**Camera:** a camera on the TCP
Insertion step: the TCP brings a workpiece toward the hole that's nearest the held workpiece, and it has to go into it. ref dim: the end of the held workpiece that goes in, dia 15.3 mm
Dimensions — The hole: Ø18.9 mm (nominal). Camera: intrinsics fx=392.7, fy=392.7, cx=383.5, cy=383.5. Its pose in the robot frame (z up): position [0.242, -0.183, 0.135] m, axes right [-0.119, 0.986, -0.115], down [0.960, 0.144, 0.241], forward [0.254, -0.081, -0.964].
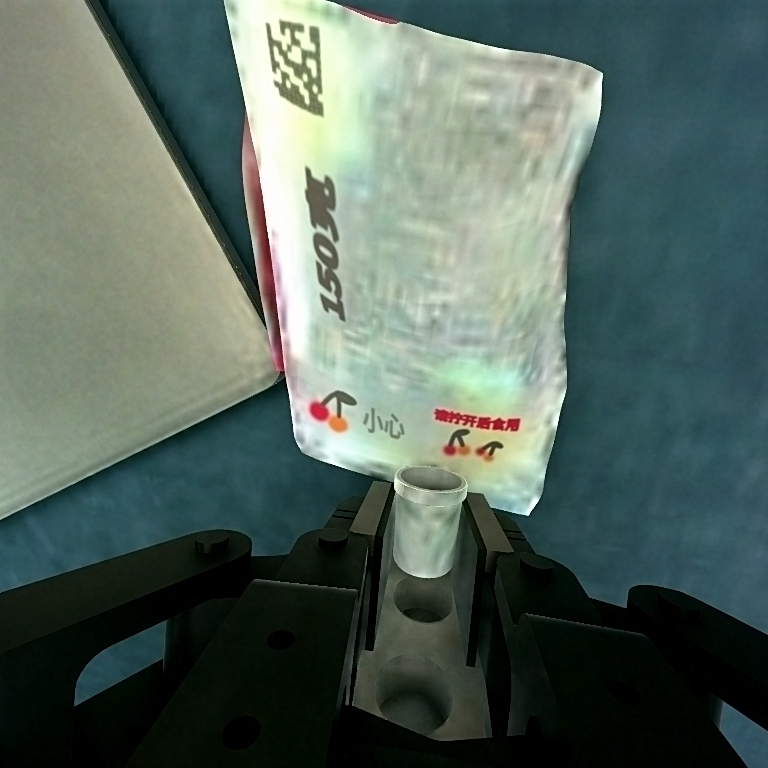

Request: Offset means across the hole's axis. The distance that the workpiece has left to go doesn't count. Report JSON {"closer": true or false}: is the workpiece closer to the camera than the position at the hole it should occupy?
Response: {"closer": false}

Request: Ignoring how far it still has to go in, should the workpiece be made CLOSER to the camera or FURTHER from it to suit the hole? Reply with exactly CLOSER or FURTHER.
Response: CLOSER

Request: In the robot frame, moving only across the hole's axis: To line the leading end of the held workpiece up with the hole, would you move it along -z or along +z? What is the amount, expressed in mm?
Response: 9.0 mm +z

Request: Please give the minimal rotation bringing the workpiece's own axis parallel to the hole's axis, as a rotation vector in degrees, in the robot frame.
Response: [0, 7, 1]

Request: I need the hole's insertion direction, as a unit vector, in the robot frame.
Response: [1.00, 0.07, 0.00]

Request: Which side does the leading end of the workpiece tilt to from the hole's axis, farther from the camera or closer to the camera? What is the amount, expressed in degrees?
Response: 7 deg closer

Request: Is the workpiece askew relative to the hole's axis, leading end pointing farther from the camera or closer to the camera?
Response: Closer

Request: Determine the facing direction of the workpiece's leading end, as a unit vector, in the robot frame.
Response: [0.99, 0.05, 0.12]

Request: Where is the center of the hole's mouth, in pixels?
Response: (413, 690)

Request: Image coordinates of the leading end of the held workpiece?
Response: (422, 562)

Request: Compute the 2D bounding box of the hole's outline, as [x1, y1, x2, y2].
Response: [374, 654, 453, 733]

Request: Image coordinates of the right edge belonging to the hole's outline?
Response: (453, 697)

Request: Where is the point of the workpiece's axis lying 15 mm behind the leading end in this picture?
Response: (428, 504)

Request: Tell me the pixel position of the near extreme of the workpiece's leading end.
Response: (420, 581)

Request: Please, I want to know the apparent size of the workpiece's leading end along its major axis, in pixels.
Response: 60

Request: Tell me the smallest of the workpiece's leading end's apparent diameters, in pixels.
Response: 34

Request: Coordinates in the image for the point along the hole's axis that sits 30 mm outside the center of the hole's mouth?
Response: (422, 585)

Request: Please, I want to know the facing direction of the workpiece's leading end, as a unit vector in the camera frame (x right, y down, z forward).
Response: [-0.08, 0.99, 0.13]

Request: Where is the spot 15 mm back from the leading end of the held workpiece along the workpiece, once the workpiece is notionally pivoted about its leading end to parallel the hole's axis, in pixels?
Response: (427, 508)

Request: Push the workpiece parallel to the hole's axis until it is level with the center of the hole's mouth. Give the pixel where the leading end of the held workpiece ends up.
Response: (414, 656)
